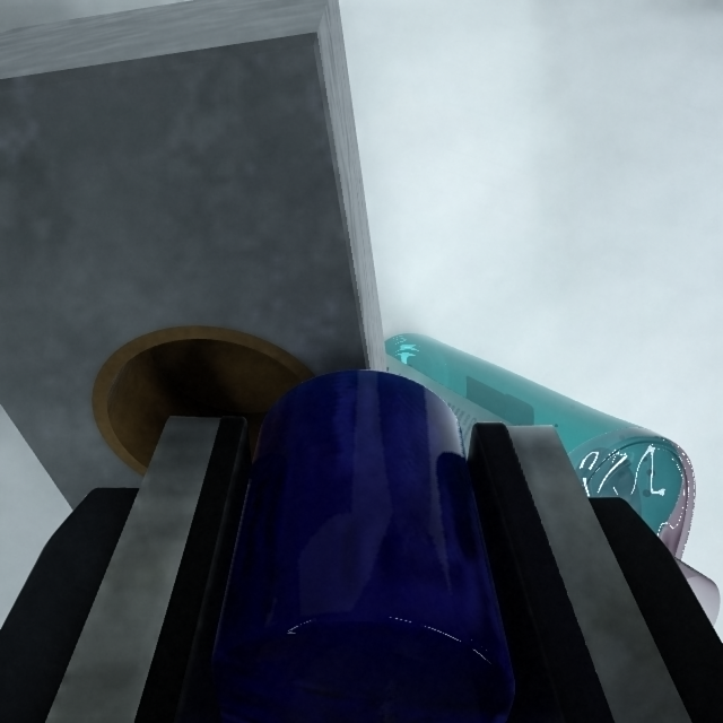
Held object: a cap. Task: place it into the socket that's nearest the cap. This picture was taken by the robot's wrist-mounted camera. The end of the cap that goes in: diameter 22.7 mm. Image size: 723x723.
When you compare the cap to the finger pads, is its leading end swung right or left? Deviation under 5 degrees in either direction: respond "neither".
neither
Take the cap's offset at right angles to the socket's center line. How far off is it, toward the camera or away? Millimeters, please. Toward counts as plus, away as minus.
+7.3 mm
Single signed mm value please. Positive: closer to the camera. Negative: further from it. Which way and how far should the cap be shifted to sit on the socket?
-7.3
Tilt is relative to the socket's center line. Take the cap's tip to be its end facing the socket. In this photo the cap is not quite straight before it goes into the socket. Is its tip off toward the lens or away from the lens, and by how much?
Away from the lens, 2°
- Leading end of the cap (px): [360, 449]
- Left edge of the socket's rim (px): [107, 410]
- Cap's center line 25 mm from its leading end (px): [357, 685]
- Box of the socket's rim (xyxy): [107, 339, 321, 493]
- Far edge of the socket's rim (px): [213, 492]
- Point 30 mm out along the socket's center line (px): [147, 674]
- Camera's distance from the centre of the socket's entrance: 7.6 cm
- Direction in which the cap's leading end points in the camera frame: [0.01, -0.58, 0.81]
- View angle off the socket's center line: 46 degrees
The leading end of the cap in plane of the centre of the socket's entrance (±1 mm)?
No
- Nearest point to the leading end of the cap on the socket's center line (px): [202, 474]
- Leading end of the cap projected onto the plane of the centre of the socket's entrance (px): [361, 400]
